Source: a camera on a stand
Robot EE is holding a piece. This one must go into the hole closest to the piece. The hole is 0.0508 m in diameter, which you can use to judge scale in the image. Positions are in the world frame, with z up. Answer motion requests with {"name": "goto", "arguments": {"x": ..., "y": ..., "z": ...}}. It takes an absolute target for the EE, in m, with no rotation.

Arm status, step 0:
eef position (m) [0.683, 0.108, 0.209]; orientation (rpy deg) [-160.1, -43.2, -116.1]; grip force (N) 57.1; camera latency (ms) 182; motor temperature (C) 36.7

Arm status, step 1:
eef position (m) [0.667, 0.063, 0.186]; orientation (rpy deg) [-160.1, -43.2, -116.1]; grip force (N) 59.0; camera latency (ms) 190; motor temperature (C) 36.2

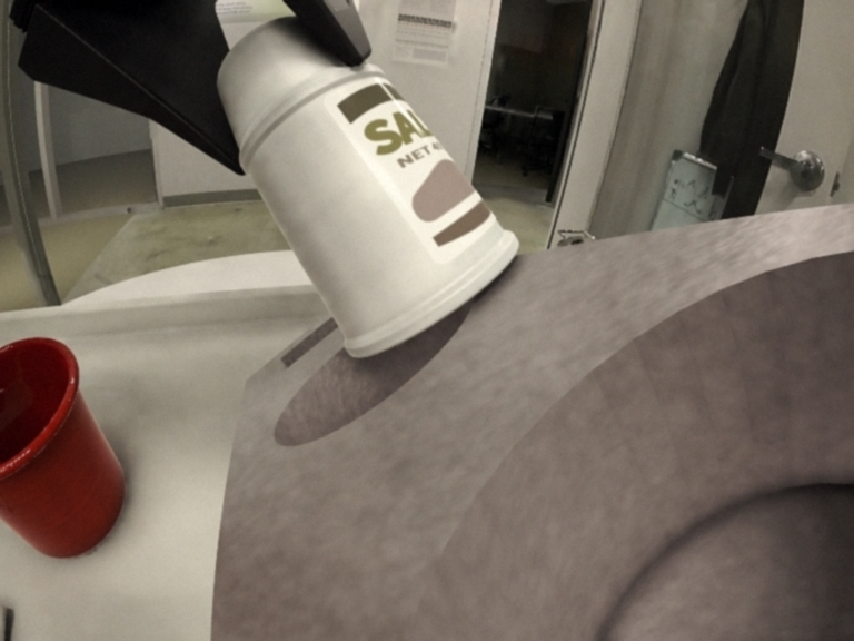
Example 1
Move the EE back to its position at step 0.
{"name": "goto", "arguments": {"x": 0.683, "y": 0.108, "z": 0.209}}

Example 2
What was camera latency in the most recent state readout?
190 ms
